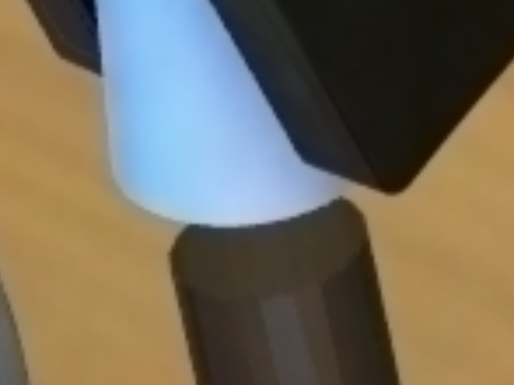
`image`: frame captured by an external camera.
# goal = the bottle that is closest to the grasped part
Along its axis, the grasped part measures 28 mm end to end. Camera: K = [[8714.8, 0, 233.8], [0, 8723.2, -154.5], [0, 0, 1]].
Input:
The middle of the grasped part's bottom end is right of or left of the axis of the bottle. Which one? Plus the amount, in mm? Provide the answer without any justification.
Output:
Left, 0.3 mm
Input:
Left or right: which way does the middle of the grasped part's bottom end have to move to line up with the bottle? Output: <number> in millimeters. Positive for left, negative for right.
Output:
-0.3
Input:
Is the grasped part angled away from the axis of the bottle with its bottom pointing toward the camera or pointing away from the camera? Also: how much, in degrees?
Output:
Toward, 1°
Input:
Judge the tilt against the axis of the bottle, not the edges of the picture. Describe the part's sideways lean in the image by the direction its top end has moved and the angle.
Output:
Right, 6°
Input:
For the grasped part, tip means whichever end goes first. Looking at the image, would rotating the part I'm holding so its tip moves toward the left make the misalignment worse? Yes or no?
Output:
Yes
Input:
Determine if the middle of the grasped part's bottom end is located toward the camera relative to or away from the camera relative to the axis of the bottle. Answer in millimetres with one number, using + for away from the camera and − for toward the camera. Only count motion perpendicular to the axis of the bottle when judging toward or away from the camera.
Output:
-0.4
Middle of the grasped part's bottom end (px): (244, 156)
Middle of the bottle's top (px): (267, 242)
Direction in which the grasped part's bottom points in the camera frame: [0.09, 0.87, 0.49]
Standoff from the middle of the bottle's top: 7.1 mm
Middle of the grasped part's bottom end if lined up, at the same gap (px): (248, 152)
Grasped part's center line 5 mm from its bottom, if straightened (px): (230, 92)
